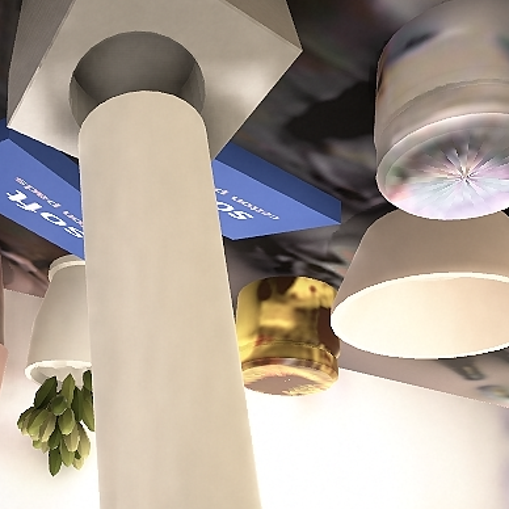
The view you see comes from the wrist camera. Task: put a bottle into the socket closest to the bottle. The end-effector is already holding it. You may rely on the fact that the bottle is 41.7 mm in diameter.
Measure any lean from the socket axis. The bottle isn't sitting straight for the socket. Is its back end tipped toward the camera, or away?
Away
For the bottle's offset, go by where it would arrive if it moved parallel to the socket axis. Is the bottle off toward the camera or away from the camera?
away from the camera
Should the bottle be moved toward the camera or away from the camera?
toward the camera
